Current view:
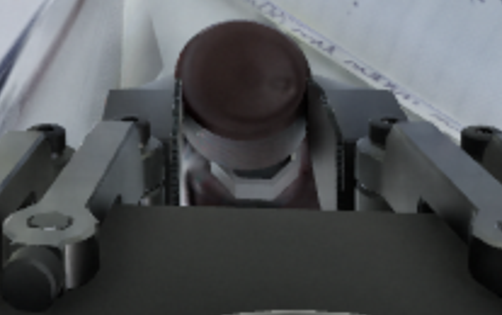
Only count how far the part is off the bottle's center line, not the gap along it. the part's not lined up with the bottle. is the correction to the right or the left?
to the right
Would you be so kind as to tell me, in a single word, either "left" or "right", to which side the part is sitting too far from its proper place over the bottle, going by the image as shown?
left
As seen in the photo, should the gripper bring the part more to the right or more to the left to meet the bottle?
It should bring it more to the right.
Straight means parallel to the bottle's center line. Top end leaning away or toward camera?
away
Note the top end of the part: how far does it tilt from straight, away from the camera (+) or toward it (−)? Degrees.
7°
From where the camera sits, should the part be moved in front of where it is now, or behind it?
behind
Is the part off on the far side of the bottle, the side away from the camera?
No
